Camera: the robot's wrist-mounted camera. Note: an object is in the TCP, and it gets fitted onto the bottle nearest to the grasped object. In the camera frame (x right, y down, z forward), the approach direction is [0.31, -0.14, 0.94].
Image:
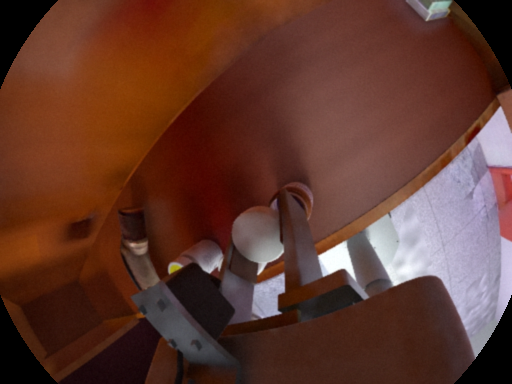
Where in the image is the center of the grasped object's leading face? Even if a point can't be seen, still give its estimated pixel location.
(262, 232)
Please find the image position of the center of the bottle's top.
(286, 213)
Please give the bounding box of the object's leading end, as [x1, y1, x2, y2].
[238, 205, 289, 255]
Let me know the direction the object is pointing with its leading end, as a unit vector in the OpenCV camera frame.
[0.35, -0.19, 0.92]
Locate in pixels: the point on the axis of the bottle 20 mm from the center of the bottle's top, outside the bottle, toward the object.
(281, 221)
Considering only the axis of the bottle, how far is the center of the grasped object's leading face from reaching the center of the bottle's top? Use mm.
Unclear at this size: about 19 to 34 mm. A closer look would settle it.
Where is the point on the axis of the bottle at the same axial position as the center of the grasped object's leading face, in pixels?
(280, 222)
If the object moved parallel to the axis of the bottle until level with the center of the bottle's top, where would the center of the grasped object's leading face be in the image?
(270, 222)
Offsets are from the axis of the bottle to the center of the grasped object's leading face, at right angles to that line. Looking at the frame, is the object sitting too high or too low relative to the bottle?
Too low
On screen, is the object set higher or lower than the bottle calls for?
lower
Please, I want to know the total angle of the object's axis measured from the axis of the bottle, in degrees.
4 degrees
